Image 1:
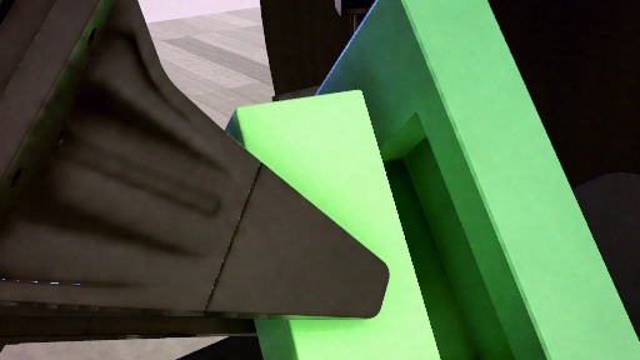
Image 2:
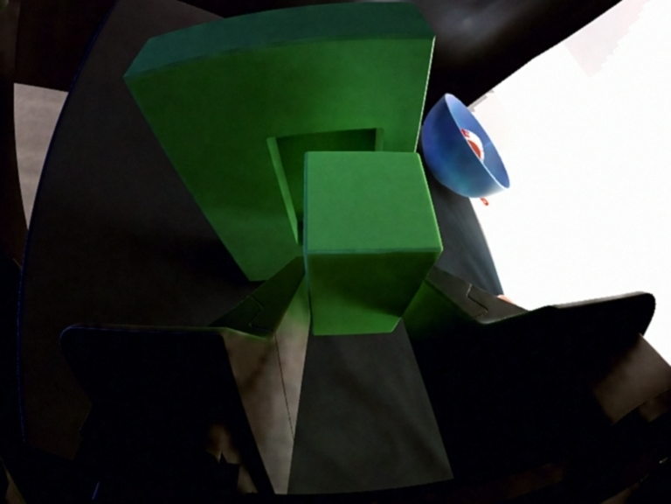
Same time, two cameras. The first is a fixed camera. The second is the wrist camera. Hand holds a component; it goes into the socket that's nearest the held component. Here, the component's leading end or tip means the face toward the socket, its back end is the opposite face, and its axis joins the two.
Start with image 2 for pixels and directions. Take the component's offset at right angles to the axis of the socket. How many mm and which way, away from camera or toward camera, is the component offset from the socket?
9.1 mm toward the camera.

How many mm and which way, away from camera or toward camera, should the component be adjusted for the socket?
9.1 mm away from the camera.

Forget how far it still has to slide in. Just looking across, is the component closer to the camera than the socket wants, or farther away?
closer

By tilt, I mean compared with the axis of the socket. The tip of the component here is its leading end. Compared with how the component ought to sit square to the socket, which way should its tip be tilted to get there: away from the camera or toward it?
Toward it

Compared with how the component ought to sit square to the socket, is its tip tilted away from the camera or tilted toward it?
Away from the camera

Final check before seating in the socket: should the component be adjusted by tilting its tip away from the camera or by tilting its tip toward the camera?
It should be adjusted by tilting its tip 2° toward the camera.

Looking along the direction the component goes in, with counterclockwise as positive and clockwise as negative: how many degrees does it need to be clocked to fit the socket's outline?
5°

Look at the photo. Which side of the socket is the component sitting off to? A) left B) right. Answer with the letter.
B

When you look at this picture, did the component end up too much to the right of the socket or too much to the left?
right
